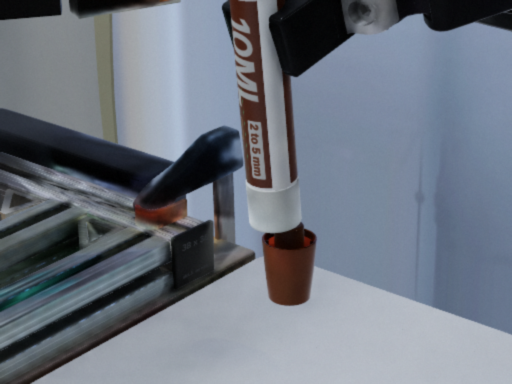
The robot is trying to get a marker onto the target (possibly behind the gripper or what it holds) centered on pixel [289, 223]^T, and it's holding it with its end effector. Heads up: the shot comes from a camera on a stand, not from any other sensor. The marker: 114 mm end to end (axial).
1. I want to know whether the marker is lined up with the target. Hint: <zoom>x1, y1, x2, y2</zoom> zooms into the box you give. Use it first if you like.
<zoom>220, 100, 380, 260</zoom>
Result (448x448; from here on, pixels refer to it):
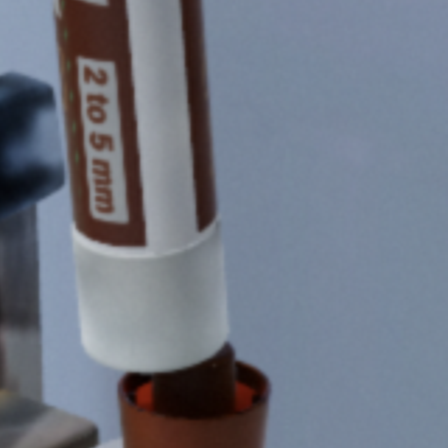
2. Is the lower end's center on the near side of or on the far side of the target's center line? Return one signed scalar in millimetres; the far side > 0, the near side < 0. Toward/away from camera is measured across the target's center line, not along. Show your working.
Lower end at [155, 337], target at [193, 346]
Gap along the axis ≈ 3.0 mm
Pushed straight on, it lands at [155, 359]
Its miss has a component of 12.9 px to the near side
Scale that way ≈ 3.49 px/mm
Offset = 12.9 / 3.49 = 3.7 mm
Answer: -3.7
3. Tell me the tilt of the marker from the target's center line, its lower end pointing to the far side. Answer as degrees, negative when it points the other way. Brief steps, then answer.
If it were straight, the marker would be seen about 65° from end-on
It's seen about 61° from end-on
Its back end leans 65 - 61 = 4° to the near side, so its lower end points to the far side
Answer: 4
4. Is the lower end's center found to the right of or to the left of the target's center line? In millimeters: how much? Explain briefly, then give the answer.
Lower end at [155, 337], target at [193, 346]
Gap along the axis ≈ 3.0 mm
Pushed straight on, it lands at [155, 359]
Its miss has a component of 38.2 px left
Scale that way ≈ 8.21 px/mm
Offset = 38.2 / 8.21 = 4.7 mm
Answer: 4.7 mm left
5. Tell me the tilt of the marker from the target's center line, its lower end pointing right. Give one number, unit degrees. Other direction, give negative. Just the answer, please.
4
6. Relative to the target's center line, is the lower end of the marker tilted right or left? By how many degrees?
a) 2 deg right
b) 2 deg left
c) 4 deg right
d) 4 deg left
c
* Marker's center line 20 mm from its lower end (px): [143, 190]
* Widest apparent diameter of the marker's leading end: 147 px
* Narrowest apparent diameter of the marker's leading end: 71 px
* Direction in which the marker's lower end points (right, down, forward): [0.08, 0.88, 0.46]
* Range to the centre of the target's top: 44.9 cm
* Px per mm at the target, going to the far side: 3.5
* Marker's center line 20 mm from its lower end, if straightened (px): [154, 185]
